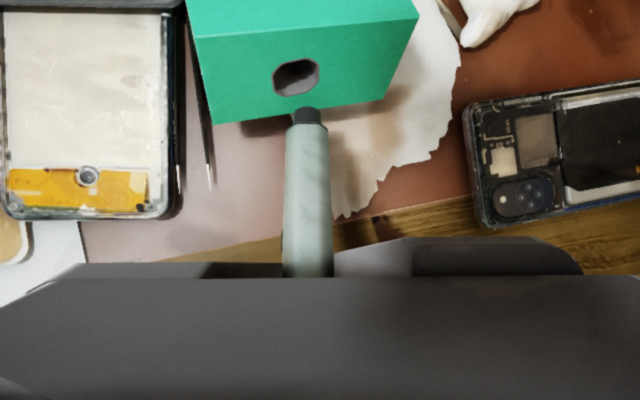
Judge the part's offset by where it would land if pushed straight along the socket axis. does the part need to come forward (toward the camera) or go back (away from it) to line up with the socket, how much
forward, 9 mm

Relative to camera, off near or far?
Far

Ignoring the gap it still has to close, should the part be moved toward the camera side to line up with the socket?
Yes

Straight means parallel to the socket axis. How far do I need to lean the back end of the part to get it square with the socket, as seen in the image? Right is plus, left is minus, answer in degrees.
14°

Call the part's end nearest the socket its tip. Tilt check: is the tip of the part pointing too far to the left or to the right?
right

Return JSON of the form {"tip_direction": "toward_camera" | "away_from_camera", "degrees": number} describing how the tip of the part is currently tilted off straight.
{"tip_direction": "away_from_camera", "degrees": 9}
